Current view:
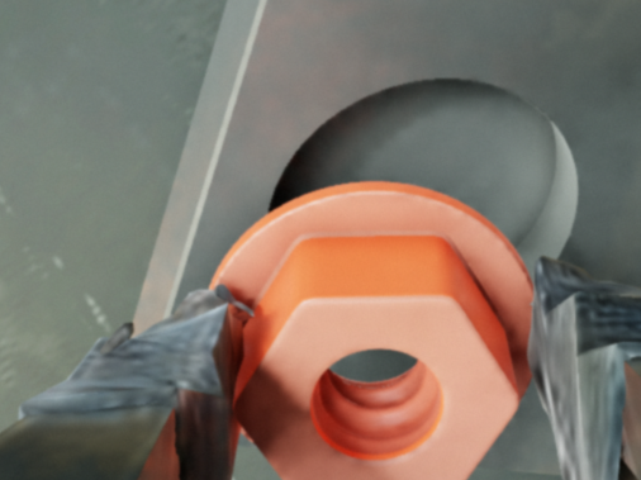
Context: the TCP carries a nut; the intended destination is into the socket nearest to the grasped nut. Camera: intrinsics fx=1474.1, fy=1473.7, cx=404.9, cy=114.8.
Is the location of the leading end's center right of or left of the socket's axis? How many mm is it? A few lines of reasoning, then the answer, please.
Leading end at x=371, y=328, socket at x=425, y=218
Gap along the axis ≈ 22.3 mm
Pushed straight in, it lands at x=331, y=207
Its miss has a component of 84.2 px left
Scale that way ≈ 8.61 px/mm
Offset = 84.2 / 8.61 = 9.8 mm
=> left, 9.8 mm

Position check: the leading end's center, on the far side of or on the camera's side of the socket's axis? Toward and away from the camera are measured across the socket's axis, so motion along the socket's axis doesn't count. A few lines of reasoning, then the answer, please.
Leading end at x=371, y=328, socket at x=425, y=218
Gap along the axis ≈ 22.3 mm
Pushed straight in, it lands at x=331, y=207
Its miss has a component of 43.8 px towards the camera
Scale that way ≈ 6.93 px/mm
Offset = 43.8 / 6.93 = 6.3 mm
=> camera's side

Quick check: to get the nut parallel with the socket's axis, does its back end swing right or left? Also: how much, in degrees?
right, 7°

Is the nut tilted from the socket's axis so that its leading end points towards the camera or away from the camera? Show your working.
If it were straight, the nut would be seen about 41° from end-on
It's seen about 32° from end-on
Its back end leans 41 - 32 = 9° towards the camera, so its leading end points away from the camera
=> away

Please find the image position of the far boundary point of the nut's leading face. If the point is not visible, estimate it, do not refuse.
x=418, y=458

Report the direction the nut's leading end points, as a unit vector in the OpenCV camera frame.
[-0.06, -0.41, 0.91]
